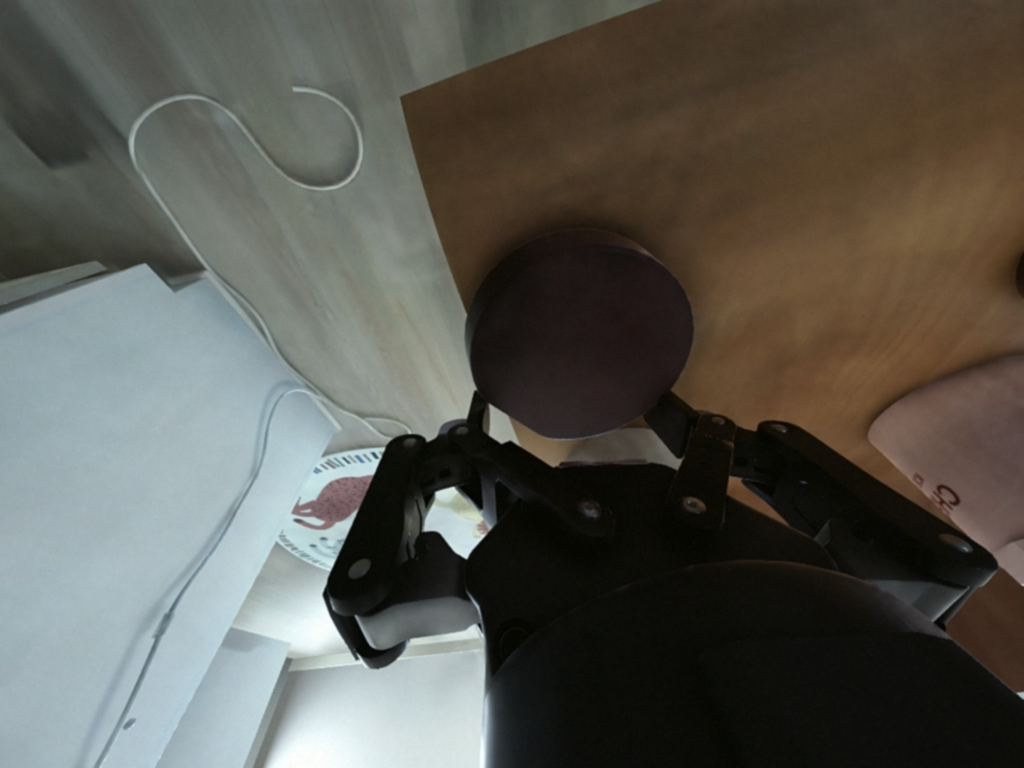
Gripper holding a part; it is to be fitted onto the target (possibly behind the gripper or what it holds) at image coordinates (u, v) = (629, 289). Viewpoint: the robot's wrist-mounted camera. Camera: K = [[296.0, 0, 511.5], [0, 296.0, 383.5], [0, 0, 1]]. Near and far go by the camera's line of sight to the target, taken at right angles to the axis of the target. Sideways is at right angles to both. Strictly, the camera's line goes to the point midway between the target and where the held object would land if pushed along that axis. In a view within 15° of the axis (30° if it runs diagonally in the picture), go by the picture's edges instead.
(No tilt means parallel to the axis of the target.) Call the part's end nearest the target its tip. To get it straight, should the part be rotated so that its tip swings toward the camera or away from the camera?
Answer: Away from the camera

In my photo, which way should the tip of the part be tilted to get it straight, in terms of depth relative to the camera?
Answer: Away from the camera

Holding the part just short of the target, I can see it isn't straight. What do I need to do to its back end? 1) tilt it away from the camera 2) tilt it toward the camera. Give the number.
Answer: 2

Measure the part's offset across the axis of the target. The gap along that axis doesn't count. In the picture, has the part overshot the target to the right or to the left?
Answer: It has overshot to the left.

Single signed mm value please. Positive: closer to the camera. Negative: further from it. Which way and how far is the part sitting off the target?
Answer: -6.1

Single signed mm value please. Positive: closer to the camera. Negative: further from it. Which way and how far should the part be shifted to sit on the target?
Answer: 6.1

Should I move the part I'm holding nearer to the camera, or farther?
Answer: I should move it nearer.
